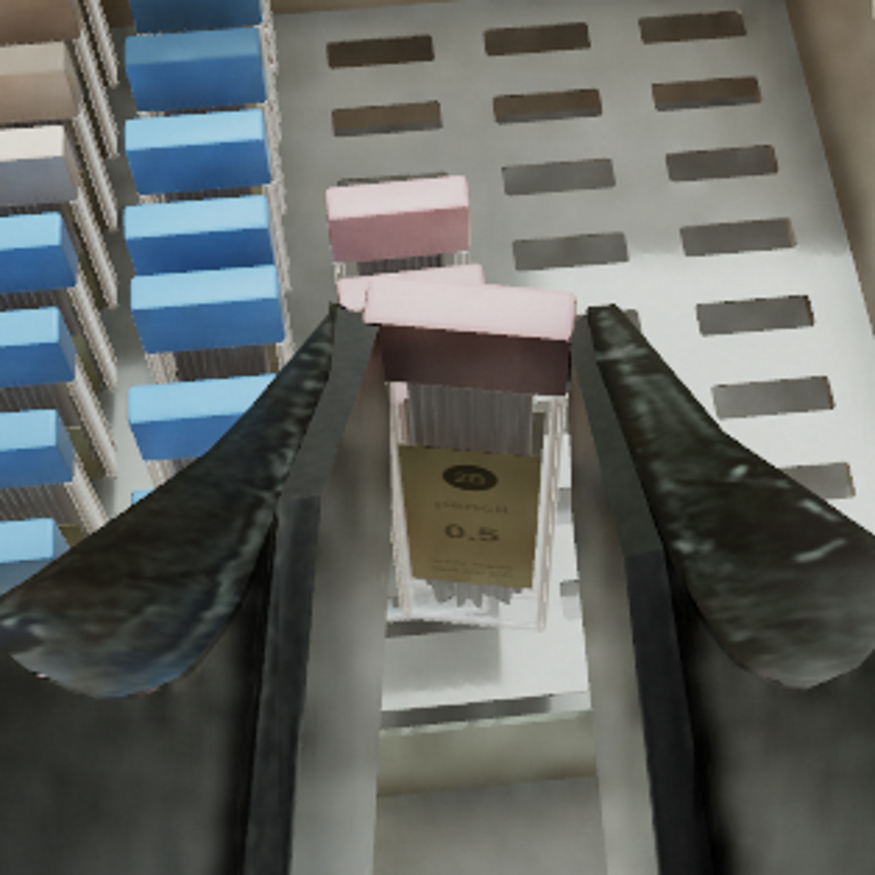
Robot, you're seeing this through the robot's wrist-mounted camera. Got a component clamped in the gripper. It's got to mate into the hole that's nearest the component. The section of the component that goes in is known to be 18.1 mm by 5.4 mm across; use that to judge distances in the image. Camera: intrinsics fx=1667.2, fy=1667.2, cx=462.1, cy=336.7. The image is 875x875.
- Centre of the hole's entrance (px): [435, 613]
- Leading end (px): [475, 606]
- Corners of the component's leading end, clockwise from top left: [406, 579], [549, 593], [545, 634], [400, 619]
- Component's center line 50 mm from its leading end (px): [472, 427]
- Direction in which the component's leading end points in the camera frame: [0.01, 0.49, 0.87]
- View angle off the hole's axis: 20°
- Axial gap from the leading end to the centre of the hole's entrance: 19.0 mm
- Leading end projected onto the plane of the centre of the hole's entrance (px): [474, 657]
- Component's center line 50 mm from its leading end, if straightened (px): [479, 425]
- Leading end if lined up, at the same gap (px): [433, 560]
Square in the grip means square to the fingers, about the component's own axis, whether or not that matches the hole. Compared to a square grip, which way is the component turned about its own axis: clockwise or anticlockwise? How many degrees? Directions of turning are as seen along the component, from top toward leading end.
Clockwise, 7°
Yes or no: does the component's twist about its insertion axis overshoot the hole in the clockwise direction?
Yes
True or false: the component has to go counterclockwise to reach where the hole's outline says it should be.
True.
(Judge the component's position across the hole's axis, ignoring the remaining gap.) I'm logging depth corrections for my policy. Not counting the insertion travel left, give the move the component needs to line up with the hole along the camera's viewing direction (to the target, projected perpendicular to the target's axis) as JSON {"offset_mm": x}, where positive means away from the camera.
{"offset_mm": 6.2}
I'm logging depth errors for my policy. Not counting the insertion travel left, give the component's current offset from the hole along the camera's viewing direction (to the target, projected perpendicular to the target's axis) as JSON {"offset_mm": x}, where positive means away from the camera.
{"offset_mm": -6.2}
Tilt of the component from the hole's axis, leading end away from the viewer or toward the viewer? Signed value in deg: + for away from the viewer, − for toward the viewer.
0
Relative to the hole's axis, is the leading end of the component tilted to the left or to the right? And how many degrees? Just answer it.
Right, 1°
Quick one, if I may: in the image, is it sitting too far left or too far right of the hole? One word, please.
right
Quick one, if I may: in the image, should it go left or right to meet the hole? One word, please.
left
